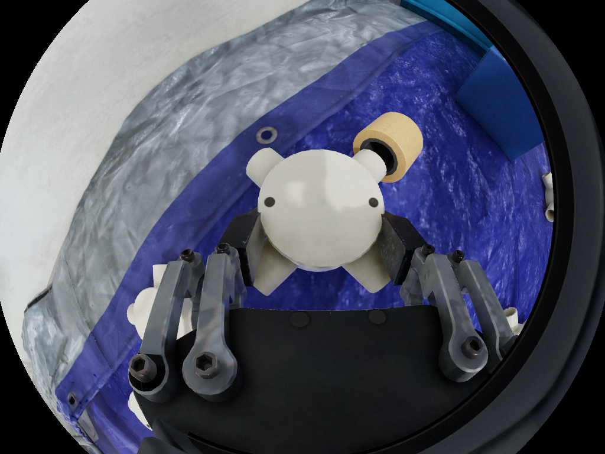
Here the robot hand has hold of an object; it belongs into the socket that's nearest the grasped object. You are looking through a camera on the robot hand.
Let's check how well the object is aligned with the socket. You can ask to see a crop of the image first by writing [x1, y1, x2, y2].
[290, 110, 450, 270]
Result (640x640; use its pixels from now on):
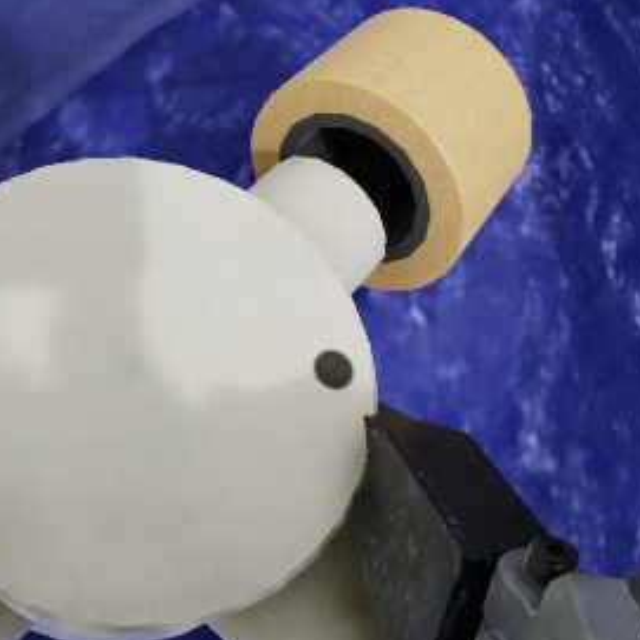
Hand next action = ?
Tilt the object's tail end 7 degrees nearer to the camera, pivoting on its leading end. Shift the object 1.6 mm nearer to the camera. Then push it straight in.
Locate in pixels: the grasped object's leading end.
(328, 214)
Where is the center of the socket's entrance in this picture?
(351, 190)
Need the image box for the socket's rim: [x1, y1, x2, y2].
[291, 127, 415, 251]
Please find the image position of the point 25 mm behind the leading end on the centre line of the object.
(241, 300)
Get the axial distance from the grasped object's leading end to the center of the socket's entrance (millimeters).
7.0
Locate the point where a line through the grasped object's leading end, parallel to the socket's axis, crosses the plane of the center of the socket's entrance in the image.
(347, 194)
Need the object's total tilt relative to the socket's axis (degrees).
7
